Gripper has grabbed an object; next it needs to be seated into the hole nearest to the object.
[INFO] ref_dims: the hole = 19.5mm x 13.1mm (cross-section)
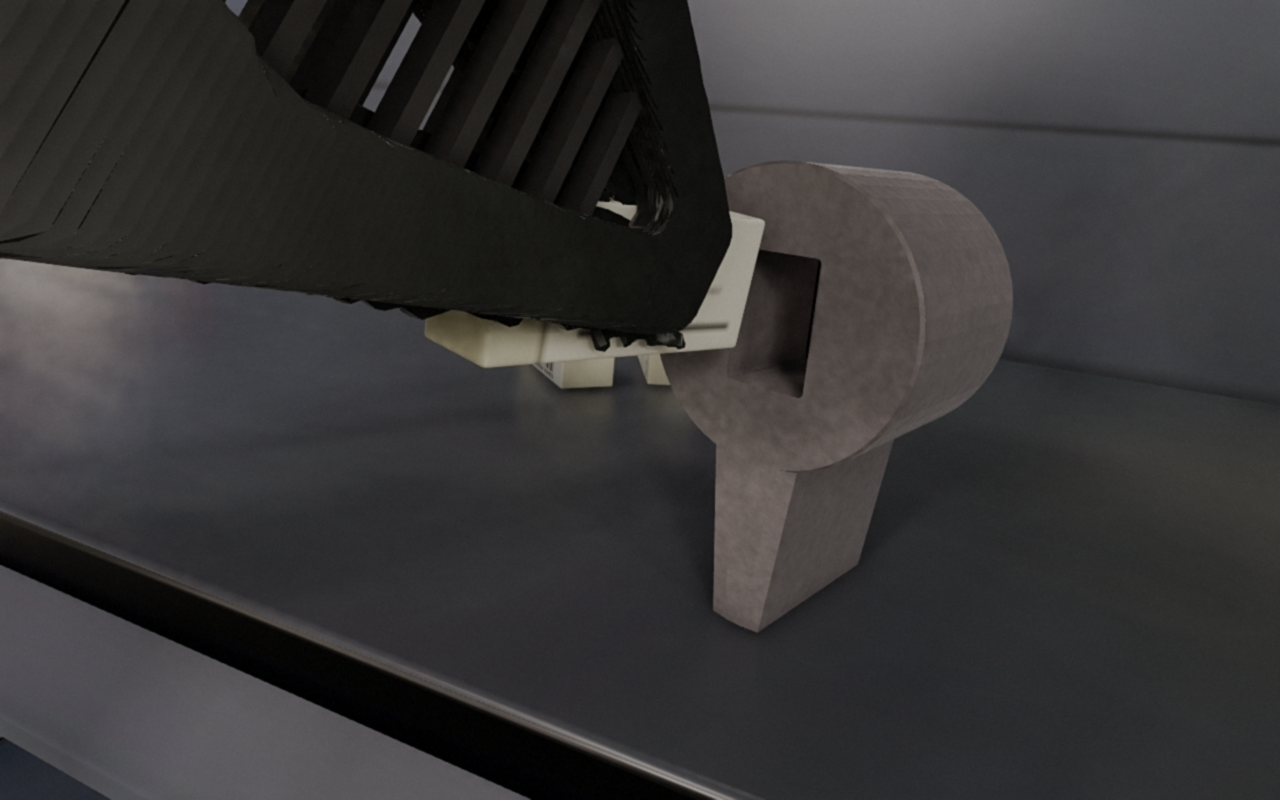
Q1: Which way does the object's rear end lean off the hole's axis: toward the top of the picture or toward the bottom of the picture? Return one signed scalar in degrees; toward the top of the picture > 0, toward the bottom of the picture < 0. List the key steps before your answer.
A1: Leading end at (719, 275)
10 mm back along its center line: (672, 274)
If it were straight, that would be at (673, 280)
The difference has a component of 5.7 px toward the top of the picture
At about 8.07 px/mm, that's 5.7 / 8.07 = 0.7 mm
Its rear end leans asin(0.7 / 10) = 4° that way, so its leading end points toward the bottom of the picture
Answer: 4
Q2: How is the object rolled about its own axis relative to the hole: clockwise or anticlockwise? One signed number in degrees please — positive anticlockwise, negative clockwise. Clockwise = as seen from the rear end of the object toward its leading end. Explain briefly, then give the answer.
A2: Across its leading end, its midline runs from (705, 336) to (734, 211)
Matched to the hole, that would run from (710, 338) to (729, 210)
So it's rolled about 6° clockwise
Answer: -6
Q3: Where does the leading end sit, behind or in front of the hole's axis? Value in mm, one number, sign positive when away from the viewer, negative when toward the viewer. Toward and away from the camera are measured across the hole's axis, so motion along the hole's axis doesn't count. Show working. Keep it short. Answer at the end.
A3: Leading end at (719, 275), hole at (771, 322)
Gap along the axis ≈ 8.4 mm
Pushed straight in, it lands at (754, 272)
Its miss has a component of 10.9 px away from the viewer
Scale that way ≈ 6.01 px/mm
Offset = 10.9 / 6.01 = 1.8 mm
Answer: 1.8
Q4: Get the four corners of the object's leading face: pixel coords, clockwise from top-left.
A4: (703, 203), (767, 220), (736, 348), (676, 325)
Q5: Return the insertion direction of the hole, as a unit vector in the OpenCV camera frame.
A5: [0.66, -0.17, 0.73]
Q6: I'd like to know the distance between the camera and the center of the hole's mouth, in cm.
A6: 11.7 cm
